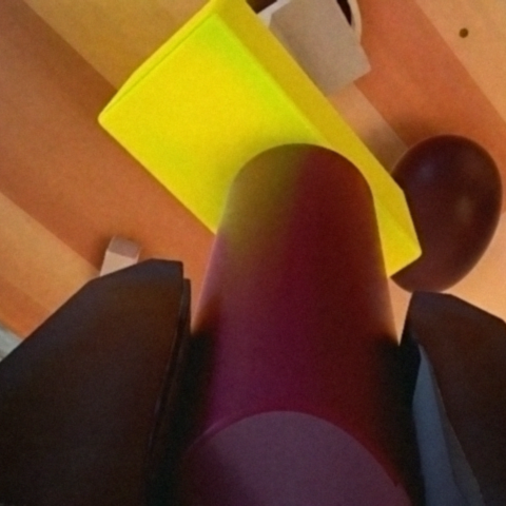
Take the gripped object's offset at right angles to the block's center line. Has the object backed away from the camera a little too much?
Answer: Yes
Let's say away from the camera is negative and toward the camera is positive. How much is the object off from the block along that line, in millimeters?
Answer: -1.7 mm
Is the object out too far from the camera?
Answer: Yes
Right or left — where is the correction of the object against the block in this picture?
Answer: Left
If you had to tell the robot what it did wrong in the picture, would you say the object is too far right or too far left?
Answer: I'd say it's too far right.
